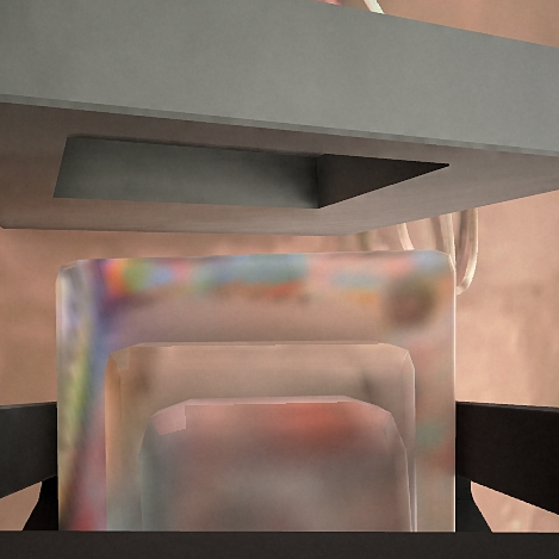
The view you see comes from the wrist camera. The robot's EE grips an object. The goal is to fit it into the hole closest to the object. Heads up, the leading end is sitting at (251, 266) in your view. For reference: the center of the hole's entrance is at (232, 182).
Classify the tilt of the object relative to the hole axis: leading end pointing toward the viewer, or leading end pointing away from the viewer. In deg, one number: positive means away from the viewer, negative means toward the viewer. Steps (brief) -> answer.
Leading end at (251, 266)
30 mm back along its center line: (257, 443)
If it were straight, that would be at (255, 441)
The difference has a component of 1.6 px toward the viewer
At about 1.54 px/mm, that's 1.6 / 1.54 = 1.0 mm
Its tail end leans asin(1.0 / 30) = 2° that way, so its leading end points away from the viewer
Answer: +2
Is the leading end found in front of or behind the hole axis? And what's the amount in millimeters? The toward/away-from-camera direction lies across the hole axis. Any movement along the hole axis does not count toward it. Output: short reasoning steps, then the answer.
Leading end at (251, 266), hole at (232, 182)
Gap along the axis ≈ 14.1 mm
Pushed straight in, it lands at (250, 182)
Its miss has a component of 0.1 px toward the viewer
Scale that way ≈ 1.26 px/mm
Offset = 0.1 / 1.26 = 0.1 mm
Answer: 0.1 mm in front
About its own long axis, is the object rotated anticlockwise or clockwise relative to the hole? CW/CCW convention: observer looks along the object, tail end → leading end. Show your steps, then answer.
Across its leading end, its midline runs from (96, 271) to (409, 260)
Matched to the hole, that would run from (91, 266) to (382, 266)
So it's rolled about 22° anticlockwise
Answer: Anticlockwise
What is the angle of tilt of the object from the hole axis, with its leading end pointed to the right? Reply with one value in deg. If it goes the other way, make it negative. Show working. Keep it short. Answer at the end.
Leading end at (251, 266)
30 mm back along its center line: (257, 443)
If it were straight, that would be at (255, 441)
The difference has a component of 2.2 px to the right
At about 5.86 px/mm, that's 2.2 / 5.86 = 0.4 mm
Its tail end leans asin(0.4 / 30) = 1° that way, so its leading end points to the left
Answer: -1
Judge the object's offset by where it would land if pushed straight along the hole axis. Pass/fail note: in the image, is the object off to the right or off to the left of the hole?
Off to the right
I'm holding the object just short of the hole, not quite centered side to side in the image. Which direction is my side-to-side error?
Rightward.
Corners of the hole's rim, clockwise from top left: (68, 131), (454, 164), (317, 208), (52, 197)
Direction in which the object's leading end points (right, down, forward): [-0.03, -1.00, -0.01]
